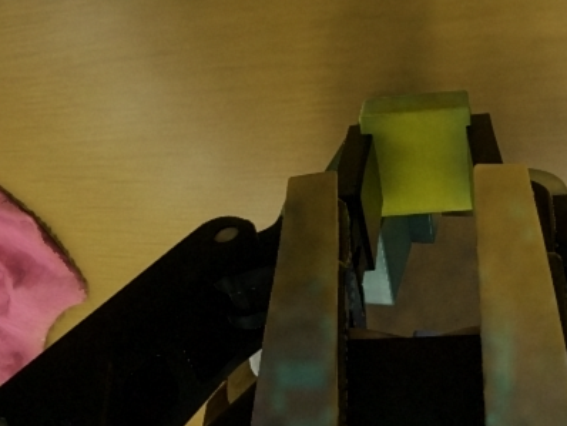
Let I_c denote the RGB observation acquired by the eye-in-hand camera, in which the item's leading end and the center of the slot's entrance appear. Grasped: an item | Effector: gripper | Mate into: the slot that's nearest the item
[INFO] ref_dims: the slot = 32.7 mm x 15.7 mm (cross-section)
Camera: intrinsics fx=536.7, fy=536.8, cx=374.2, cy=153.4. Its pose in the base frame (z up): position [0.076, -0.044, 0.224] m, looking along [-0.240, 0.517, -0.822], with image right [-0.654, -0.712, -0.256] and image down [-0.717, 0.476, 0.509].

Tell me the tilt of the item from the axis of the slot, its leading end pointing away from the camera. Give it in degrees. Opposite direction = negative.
-1
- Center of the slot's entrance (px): (455, 351)
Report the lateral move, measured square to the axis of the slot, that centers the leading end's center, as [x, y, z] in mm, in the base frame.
[-2.1, -3.3, 2.0]
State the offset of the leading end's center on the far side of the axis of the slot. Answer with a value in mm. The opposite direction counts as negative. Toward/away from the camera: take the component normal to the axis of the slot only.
3
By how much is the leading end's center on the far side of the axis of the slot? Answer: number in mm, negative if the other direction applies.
3
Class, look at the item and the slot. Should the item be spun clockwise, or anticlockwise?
clockwise
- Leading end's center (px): (425, 203)
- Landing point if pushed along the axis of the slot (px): (445, 345)
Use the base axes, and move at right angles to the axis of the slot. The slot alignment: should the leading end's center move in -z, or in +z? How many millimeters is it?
2 mm +z
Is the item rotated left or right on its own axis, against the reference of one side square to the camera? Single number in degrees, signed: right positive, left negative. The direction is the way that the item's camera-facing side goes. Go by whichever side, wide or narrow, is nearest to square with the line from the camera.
-4
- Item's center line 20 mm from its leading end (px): (418, 144)
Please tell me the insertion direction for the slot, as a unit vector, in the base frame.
[-0.84, 0.55, 0.00]
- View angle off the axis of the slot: 40 degrees
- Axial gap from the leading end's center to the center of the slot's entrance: 61 mm
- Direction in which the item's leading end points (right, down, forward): [0.14, 0.87, 0.48]
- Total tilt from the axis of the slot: 1 degree
